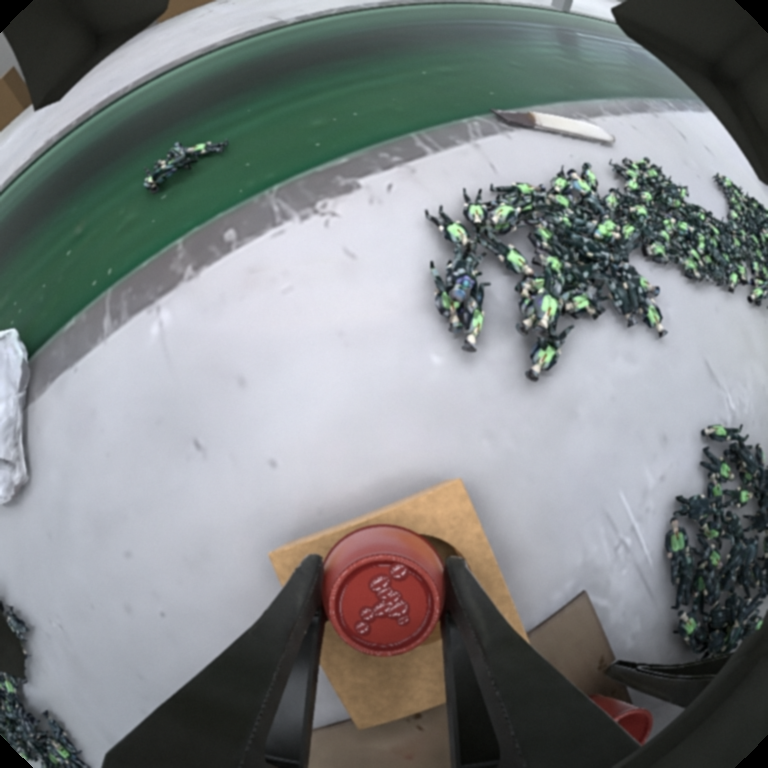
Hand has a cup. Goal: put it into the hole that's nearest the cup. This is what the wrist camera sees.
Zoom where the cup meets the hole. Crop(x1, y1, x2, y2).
crop(180, 390, 490, 700)
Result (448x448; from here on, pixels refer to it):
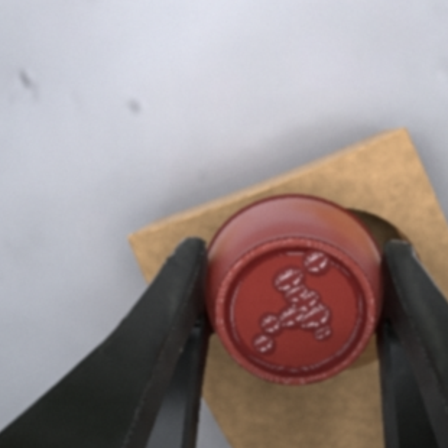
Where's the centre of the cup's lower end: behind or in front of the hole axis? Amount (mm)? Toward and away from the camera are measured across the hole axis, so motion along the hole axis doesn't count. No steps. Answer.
in front, 6.1 mm
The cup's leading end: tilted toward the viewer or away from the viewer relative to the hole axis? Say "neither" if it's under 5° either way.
away
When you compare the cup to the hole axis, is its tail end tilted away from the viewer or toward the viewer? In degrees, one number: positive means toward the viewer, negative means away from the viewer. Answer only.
6
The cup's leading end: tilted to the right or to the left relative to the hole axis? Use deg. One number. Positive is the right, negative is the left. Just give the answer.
-1
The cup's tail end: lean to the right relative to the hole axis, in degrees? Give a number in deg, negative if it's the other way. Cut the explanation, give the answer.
1
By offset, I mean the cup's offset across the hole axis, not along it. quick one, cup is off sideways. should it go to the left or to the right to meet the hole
to the right
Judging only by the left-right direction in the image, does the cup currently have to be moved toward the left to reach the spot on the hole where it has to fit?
No
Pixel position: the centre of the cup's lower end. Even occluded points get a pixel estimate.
(293, 281)
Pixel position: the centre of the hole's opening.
(336, 293)
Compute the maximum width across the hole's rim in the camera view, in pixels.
180 px
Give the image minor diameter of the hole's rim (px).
162 px
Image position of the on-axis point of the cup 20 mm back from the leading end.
(294, 299)
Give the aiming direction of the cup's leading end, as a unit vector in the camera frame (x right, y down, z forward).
[-0.01, 0.39, 0.92]
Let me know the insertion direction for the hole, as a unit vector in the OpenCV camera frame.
[-0.01, 0.28, 0.96]
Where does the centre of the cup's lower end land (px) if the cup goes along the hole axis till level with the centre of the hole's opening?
(293, 275)
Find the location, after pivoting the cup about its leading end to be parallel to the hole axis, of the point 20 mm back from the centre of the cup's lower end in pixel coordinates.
(294, 311)
